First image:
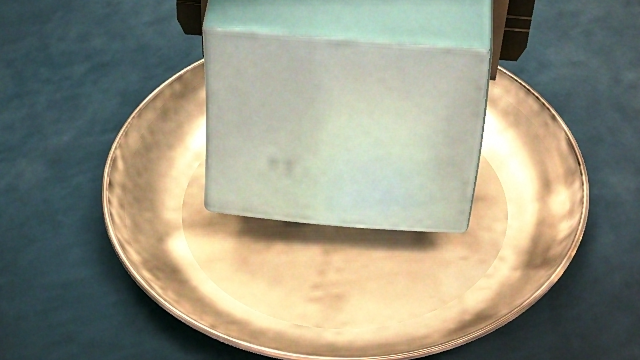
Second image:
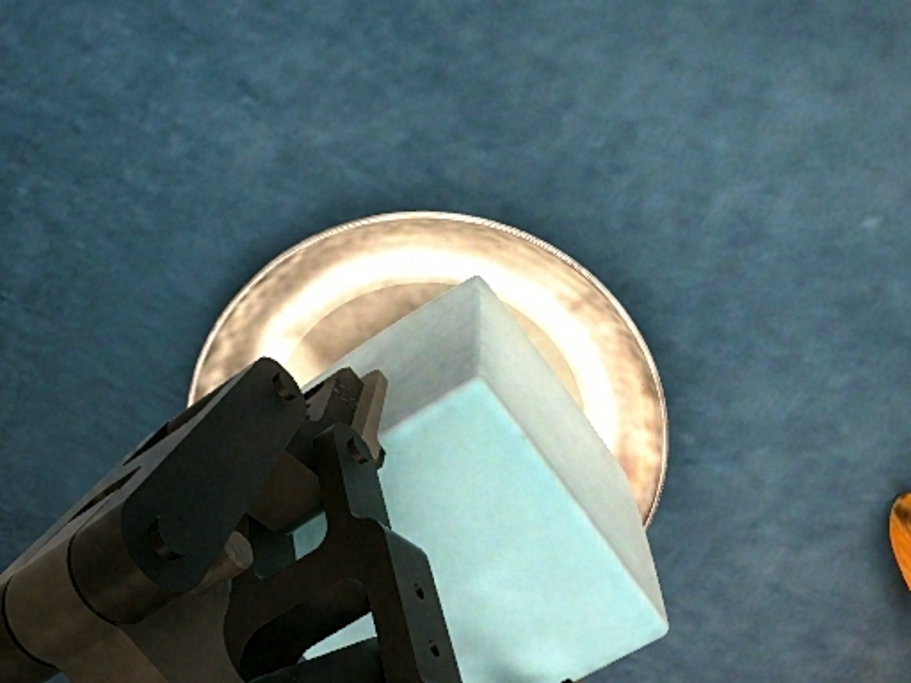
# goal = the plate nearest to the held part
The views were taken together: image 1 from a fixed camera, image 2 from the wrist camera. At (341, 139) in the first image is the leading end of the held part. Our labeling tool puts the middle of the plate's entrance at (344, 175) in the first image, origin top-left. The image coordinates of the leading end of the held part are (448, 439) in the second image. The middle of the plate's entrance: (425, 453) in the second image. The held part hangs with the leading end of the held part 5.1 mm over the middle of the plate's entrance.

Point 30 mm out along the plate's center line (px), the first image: (345, 94)
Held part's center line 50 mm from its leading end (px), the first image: (348, 3)
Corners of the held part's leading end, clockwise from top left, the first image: (230, 49), (470, 67), (466, 239), (199, 218)
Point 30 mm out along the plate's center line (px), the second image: (418, 503)
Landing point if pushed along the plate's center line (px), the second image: (449, 431)
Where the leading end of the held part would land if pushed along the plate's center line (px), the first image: (341, 152)

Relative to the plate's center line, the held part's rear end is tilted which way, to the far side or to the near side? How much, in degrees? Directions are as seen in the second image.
Far side, 3°

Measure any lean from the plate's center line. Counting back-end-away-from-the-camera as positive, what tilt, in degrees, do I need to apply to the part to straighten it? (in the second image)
-3 degrees

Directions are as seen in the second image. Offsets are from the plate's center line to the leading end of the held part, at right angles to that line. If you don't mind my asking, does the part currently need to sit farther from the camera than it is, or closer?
farther

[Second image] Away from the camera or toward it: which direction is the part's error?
Toward the camera.

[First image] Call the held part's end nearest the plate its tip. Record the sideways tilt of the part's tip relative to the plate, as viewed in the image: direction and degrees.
Left, 2°

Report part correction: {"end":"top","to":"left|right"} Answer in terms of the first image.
{"end":"top","to":"left"}
